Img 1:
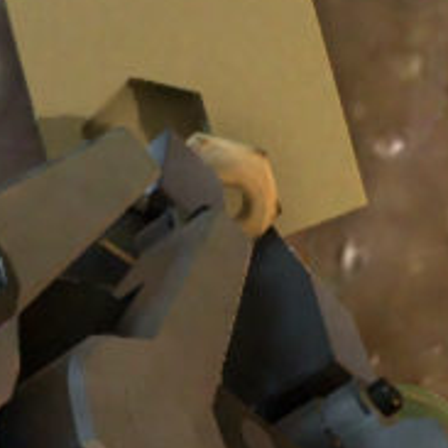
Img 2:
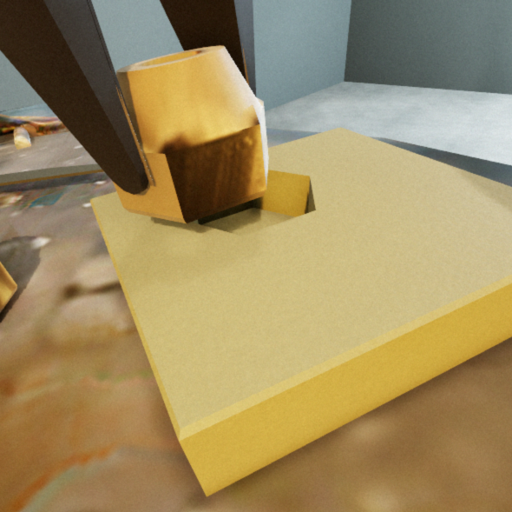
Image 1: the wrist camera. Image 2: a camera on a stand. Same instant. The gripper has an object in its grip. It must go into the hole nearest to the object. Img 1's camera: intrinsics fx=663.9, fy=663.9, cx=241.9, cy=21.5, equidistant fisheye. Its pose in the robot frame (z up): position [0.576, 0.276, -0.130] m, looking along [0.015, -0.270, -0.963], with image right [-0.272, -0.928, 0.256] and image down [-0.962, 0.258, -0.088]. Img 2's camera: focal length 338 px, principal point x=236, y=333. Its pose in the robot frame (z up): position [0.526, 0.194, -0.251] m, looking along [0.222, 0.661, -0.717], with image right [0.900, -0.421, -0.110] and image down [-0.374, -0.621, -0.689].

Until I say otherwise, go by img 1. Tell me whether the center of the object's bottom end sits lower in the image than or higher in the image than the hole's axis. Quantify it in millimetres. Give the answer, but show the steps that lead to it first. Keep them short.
Leading end at x=212, y=190, hole at x=150, y=144
Gap along the axis ≈ 8.6 mm
Pushed straight in, it lands at x=204, y=184
Its miss has a component of 41.1 px toward the bottom of the picture
Scale that way ≈ 4.19 px/mm
Offset = 41.1 / 4.19 = 9.8 mm
=> lower, 9.8 mm

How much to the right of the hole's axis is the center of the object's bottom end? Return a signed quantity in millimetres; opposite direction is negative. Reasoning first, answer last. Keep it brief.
Leading end at x=212, y=190, hole at x=150, y=144
Gap along the axis ≈ 8.6 mm
Pushed straight in, it lands at x=204, y=184
Its miss has a component of 53.4 px right
Scale that way ≈ 4.2 px/mm
Offset = 53.4 / 4.2 = 12.7 mm
=> 12.7

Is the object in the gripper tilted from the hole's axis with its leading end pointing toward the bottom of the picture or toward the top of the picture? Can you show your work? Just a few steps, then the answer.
Leading end at x=212, y=190
10 mm back along its center line: x=220, y=199
If it were straight, that would be at x=222, y=197
The difference has a component of 2.1 px toward the bottom of the picture
At about 4.63 px/mm, that's 2.1 / 4.63 = 0.5 mm
Its rear end leans asin(0.5 / 10) = 3° that way, so its leading end points toward the top of the picture
=> up

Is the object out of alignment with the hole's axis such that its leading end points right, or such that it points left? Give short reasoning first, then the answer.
Leading end at x=212, y=190
10 mm back along its center line: x=220, y=199
If it were straight, that would be at x=222, y=197
The difference has a component of 1.7 px left
At about 4.64 px/mm, that's 1.7 / 4.64 = 0.4 mm
Its rear end leans asin(0.4 / 10) = 2° that way, so its leading end points right
=> right
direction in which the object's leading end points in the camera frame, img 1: [-0.22, 0.04, 0.97]
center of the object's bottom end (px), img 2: x=200, y=188
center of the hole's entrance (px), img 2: x=246, y=196
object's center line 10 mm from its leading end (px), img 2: x=185, y=124
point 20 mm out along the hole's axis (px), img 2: x=236, y=88
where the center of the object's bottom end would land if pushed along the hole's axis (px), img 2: x=208, y=231
